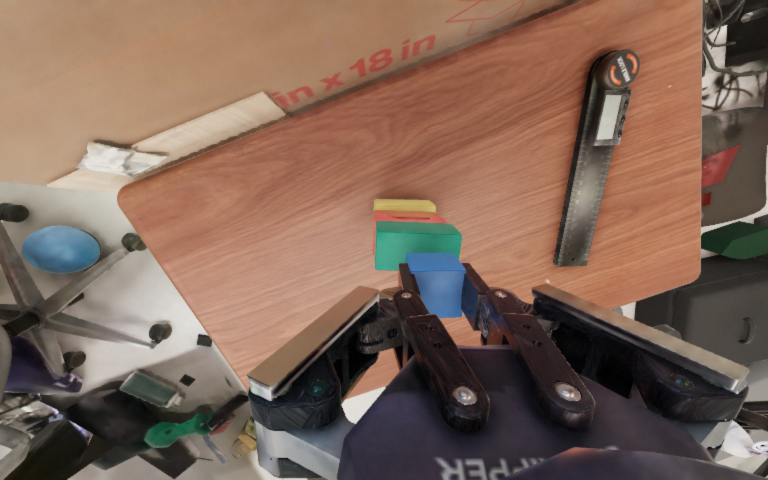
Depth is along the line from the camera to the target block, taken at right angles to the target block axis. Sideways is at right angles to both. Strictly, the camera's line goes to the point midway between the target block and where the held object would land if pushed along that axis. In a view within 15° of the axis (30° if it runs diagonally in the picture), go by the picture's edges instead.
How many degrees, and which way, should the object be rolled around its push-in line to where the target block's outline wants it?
3° clockwise.
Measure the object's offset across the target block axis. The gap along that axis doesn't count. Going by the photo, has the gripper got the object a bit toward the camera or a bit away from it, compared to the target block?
A bit away from the camera, 8.0 mm.
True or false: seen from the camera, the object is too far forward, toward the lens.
False
